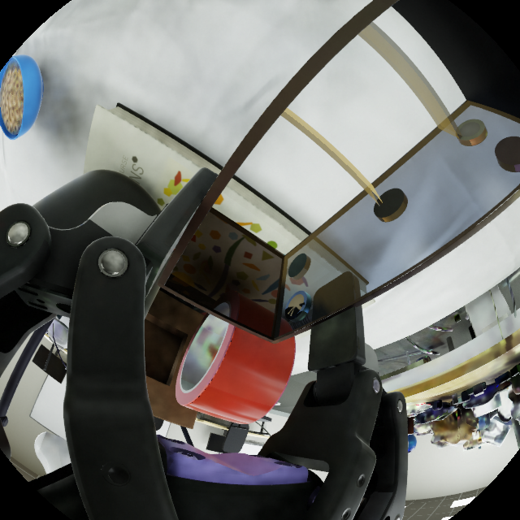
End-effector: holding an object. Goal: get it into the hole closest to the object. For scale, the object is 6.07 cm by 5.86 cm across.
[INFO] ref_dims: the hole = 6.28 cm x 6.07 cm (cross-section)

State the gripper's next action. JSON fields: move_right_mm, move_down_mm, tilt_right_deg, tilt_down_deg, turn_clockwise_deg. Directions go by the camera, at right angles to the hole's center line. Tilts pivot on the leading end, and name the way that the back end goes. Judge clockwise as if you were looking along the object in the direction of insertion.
{"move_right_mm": -12.3, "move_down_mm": 11.6, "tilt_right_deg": 1, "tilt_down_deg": -1, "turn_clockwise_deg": 1}
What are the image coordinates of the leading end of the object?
(235, 269)
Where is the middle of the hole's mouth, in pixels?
(151, 345)
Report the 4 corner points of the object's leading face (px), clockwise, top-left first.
(204, 206), (285, 259), (274, 344), (156, 285)
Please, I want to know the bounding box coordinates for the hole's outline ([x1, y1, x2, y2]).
[110, 306, 188, 386]
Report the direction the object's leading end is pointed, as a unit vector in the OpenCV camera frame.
[-0.57, 0.51, 0.64]
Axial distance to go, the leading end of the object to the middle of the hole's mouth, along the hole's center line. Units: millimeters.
Hard to tell from this far: probably 141 to 165 mm. A closer look would settle it.
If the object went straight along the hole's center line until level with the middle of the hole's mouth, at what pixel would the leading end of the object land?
(165, 338)
